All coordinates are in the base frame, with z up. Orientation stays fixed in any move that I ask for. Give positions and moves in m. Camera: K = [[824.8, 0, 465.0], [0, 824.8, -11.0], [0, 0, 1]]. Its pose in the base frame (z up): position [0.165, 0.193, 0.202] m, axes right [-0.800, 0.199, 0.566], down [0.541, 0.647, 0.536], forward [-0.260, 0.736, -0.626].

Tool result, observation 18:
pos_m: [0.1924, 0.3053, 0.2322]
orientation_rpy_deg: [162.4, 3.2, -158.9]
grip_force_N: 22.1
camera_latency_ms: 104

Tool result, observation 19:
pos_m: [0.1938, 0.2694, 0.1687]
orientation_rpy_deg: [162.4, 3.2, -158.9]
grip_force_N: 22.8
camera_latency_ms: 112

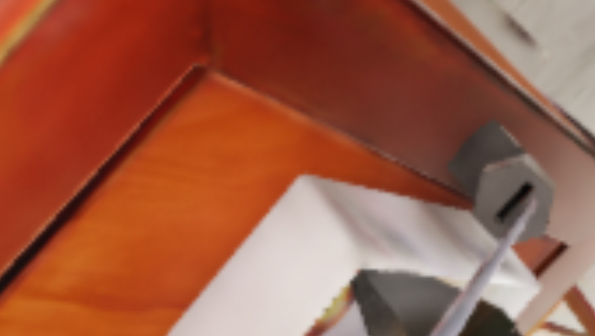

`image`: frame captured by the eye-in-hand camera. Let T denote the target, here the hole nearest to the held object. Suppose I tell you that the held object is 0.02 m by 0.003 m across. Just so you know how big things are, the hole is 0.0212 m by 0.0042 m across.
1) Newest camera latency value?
112 ms
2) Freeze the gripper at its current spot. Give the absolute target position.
[0.1938, 0.2694, 0.1687]
